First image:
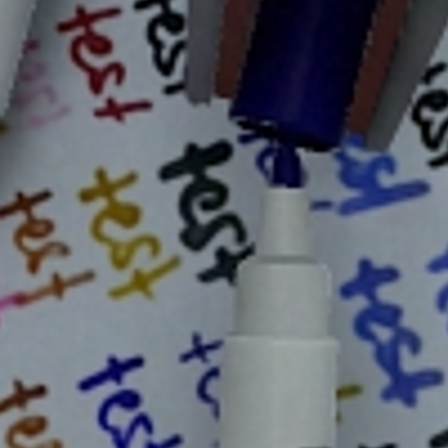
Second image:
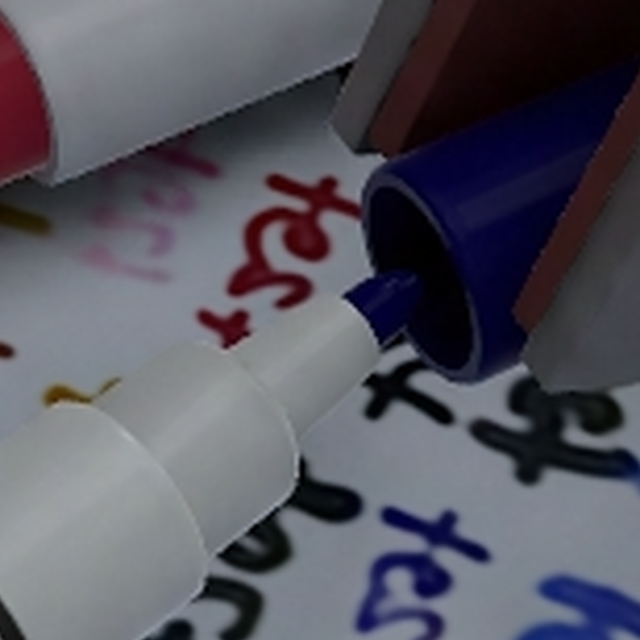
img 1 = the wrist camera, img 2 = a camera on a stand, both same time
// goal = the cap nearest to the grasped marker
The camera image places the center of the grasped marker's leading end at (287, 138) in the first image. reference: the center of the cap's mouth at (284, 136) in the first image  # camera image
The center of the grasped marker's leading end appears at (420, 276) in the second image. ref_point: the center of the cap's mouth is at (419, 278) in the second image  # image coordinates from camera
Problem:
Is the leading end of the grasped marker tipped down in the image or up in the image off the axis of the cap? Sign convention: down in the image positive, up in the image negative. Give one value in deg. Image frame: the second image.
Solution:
-11.7
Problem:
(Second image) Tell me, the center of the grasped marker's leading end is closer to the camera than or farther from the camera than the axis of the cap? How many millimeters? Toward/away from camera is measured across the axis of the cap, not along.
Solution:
closer, 1 mm
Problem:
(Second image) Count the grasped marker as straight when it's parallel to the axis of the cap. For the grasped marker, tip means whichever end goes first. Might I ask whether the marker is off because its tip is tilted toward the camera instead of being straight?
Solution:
No
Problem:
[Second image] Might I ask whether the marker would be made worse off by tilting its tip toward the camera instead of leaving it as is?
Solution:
No
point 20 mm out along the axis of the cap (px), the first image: (246, 278)
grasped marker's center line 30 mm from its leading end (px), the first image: (279, 359)
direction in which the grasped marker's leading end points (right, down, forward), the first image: [0.04, -1.00, -0.04]
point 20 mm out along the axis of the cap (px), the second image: (164, 391)
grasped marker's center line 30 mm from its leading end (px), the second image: (93, 524)
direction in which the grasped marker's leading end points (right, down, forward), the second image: [0.72, -0.55, 0.43]
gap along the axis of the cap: 0 mm
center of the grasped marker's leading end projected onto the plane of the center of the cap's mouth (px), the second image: (425, 274)
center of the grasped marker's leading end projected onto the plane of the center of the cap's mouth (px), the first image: (288, 136)
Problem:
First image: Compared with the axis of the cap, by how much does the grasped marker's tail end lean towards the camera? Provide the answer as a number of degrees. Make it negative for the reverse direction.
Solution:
-2.1
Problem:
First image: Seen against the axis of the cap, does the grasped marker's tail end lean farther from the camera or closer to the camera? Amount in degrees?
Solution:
farther, 2.1 degrees
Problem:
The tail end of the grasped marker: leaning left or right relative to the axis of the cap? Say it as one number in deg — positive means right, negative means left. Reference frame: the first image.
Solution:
12.8
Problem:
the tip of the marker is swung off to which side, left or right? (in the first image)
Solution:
left
